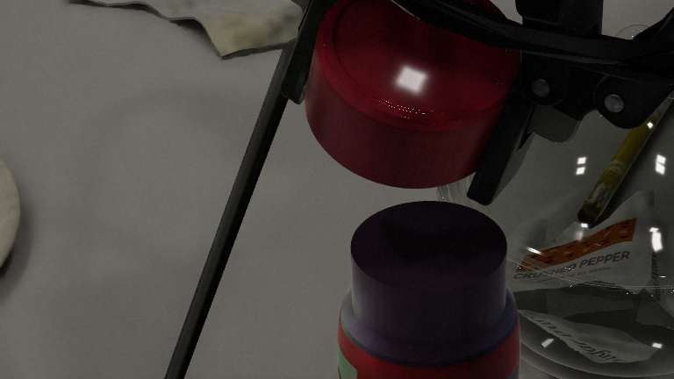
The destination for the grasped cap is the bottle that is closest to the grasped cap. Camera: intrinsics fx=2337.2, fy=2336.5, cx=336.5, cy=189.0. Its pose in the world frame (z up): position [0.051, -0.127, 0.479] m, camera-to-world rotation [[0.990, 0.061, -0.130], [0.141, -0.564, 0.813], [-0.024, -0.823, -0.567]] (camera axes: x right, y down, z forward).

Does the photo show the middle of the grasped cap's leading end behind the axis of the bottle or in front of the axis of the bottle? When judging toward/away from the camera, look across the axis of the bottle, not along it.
Behind

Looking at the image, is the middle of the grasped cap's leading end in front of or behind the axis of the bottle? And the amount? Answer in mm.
Behind, 2 mm
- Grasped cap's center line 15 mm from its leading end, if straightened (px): x=403, y=61

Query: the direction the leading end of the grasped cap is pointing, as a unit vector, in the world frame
[-0.21, 0.30, -0.93]

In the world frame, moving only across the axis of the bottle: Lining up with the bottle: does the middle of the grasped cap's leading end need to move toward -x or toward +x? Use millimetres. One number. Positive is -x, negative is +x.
-6
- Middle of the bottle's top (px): x=428, y=244

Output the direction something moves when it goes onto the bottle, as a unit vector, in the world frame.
[0.00, 0.00, -1.00]

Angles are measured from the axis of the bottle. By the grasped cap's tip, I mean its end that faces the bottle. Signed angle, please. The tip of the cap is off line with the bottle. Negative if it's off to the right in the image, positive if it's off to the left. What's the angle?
10°

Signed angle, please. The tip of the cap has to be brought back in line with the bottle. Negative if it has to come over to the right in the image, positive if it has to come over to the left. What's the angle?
-10°
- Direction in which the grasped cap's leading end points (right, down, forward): [-0.14, 0.59, 0.80]

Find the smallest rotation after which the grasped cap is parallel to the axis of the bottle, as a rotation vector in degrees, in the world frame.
[-18, -12, 0]

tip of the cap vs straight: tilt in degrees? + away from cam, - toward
+19°

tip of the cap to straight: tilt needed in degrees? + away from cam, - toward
-19°
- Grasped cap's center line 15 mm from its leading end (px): x=414, y=74
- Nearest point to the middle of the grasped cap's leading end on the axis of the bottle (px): x=428, y=114
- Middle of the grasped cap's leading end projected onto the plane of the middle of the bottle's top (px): x=405, y=240
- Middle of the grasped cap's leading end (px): x=404, y=110
